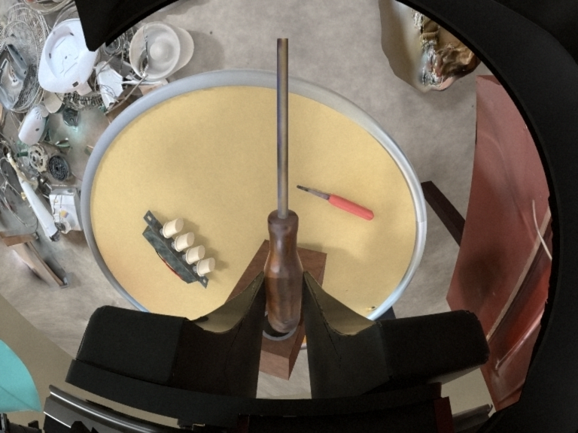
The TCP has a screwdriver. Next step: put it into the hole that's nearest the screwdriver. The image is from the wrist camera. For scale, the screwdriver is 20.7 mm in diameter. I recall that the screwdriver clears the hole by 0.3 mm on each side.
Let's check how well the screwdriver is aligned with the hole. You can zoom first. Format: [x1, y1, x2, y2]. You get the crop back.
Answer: [190, 230, 340, 380]
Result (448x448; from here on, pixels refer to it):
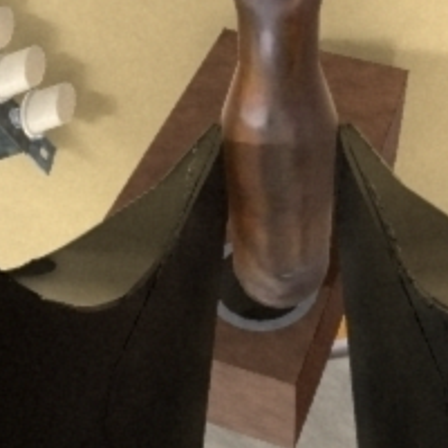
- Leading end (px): (281, 277)
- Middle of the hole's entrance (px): (261, 280)
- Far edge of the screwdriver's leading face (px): (279, 245)
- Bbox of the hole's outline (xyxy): [214, 243, 307, 321]
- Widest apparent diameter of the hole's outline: 93 px
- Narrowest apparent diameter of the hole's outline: 77 px
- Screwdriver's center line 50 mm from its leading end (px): (279, 120)
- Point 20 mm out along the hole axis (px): (259, 232)
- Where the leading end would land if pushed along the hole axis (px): (281, 288)
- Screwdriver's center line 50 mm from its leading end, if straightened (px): (279, 128)

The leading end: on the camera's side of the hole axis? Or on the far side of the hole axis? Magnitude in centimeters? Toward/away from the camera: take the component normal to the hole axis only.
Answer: Camera's side, 0.21 cm

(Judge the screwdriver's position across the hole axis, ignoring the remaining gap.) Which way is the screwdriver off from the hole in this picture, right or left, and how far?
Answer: Right, 4.5 mm

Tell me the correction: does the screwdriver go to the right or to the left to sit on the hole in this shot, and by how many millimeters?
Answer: To the left, 4.5 millimeters

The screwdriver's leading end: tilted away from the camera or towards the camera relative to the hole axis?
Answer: Towards
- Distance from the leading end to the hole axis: 0.50 cm
